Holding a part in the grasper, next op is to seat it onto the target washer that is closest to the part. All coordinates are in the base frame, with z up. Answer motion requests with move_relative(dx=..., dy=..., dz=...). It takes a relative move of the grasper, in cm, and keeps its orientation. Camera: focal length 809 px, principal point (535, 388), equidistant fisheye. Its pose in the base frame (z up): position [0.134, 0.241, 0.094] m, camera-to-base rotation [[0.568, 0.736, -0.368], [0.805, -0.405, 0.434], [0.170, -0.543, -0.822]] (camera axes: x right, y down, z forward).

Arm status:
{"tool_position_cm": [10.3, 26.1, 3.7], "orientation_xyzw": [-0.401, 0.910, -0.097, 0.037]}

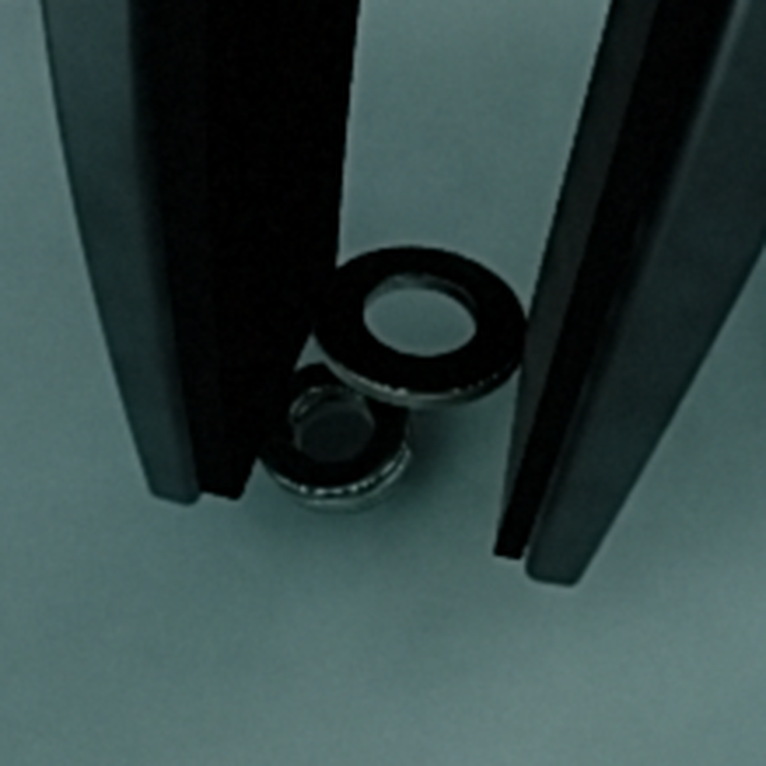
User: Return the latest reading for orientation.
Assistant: [-0.401, 0.910, -0.097, 0.037]

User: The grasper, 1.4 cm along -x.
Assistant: move_relative(dx=-1.4, dy=0.0, dz=0.0)

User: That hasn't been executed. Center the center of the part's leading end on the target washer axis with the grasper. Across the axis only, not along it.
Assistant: move_relative(dx=-1.0, dy=-0.5, dz=0.0)
